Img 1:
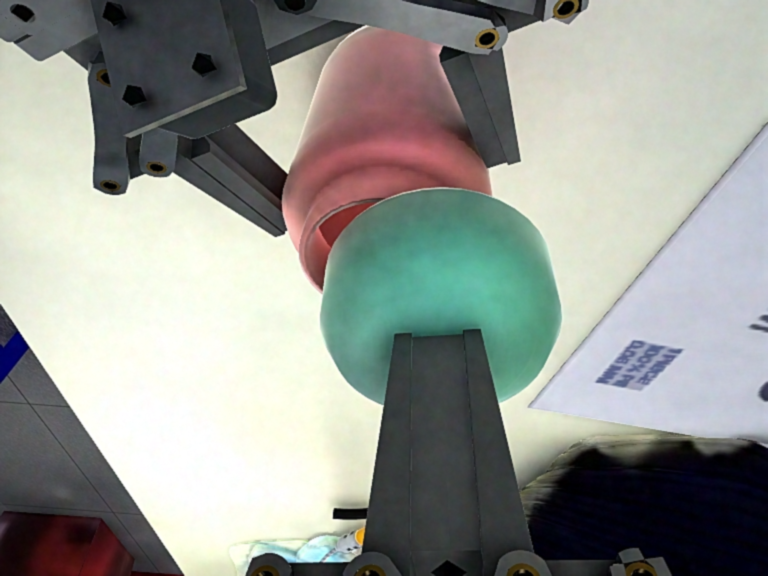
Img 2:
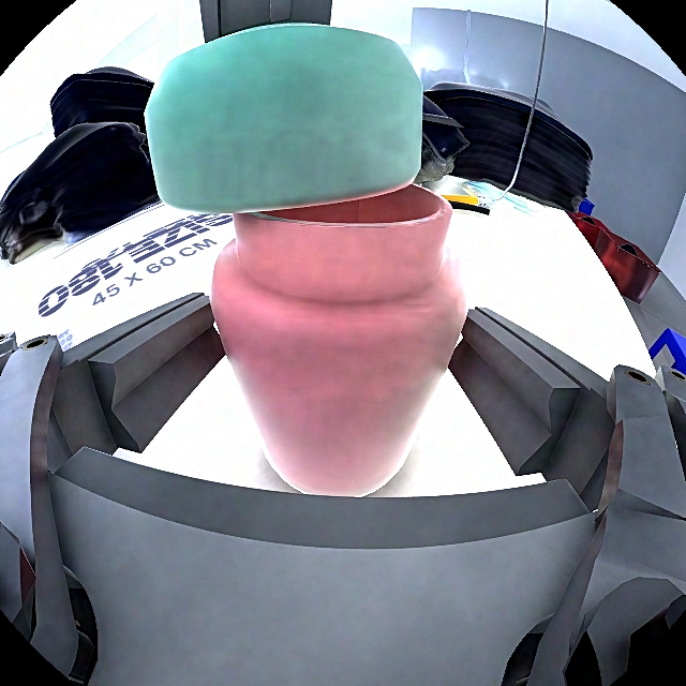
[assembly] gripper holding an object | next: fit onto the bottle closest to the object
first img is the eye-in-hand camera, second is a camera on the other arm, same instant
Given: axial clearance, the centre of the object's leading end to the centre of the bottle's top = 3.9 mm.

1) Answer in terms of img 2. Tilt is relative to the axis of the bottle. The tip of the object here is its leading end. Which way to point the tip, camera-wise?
Toward the camera.
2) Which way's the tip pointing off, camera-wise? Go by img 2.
Away from the camera.
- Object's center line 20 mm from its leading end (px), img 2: (281, 103)
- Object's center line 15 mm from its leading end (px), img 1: (437, 306)
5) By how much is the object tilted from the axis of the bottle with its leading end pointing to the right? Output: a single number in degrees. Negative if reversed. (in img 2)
3
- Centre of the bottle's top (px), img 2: (341, 190)
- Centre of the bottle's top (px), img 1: (382, 261)
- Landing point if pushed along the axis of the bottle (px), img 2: (287, 182)
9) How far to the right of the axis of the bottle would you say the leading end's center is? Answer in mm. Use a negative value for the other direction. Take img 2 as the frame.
-14.9
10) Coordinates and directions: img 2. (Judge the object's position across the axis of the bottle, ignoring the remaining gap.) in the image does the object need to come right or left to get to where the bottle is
right
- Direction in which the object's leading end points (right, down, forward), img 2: [0.01, 0.69, 0.72]
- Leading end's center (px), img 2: (286, 169)
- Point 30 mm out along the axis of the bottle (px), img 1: (376, 329)
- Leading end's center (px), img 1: (436, 276)
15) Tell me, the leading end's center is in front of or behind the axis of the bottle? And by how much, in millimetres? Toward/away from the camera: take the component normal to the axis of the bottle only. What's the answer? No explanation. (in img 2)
Behind, 11.1 mm
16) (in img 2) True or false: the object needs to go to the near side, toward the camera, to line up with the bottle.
True
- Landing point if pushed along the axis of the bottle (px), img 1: (436, 268)
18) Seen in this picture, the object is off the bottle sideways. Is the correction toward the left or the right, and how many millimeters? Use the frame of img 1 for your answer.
Toward the left, 18.4 mm
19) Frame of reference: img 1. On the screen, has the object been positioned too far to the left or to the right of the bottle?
It has been positioned too far to the right.
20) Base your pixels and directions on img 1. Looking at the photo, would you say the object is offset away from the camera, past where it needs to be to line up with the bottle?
Yes
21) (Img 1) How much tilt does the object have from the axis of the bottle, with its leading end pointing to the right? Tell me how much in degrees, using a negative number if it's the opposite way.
-1
